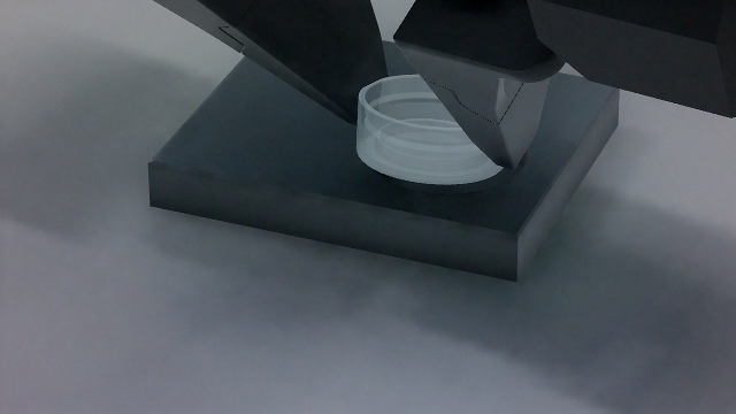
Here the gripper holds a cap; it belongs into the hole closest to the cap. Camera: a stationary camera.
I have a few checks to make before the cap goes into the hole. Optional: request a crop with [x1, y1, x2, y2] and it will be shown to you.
[290, 0, 650, 360]
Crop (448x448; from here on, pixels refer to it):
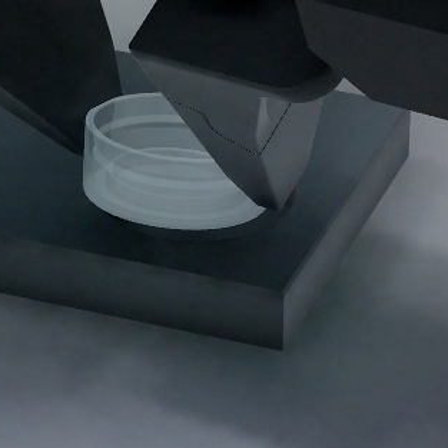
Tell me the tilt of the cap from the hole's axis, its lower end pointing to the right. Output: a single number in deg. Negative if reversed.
-4
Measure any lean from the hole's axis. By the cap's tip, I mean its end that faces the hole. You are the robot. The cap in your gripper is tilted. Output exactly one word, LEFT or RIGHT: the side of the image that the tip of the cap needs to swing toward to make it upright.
RIGHT
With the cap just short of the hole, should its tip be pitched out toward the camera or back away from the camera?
Back away from the camera
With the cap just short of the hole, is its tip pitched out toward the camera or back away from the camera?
Out toward the camera
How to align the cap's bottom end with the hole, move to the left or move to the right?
Right
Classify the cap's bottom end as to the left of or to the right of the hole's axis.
Left
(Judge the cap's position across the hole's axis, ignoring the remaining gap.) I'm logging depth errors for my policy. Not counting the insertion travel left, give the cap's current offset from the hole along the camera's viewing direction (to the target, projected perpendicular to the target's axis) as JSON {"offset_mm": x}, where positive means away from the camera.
{"offset_mm": -8.6}
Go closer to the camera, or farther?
Farther.
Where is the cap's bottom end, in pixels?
(175, 196)
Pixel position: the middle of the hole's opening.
(195, 188)
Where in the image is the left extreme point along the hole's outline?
(94, 187)
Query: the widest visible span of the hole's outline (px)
202 px
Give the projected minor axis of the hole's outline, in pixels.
102 px
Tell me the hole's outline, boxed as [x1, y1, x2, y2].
[94, 138, 296, 241]
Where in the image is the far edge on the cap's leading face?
(175, 162)
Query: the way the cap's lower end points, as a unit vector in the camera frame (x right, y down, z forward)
[-0.08, 0.92, 0.38]
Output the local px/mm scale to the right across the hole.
6.3
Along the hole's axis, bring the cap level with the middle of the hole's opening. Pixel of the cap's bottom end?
(175, 216)
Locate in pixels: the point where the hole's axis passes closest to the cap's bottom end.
(195, 168)
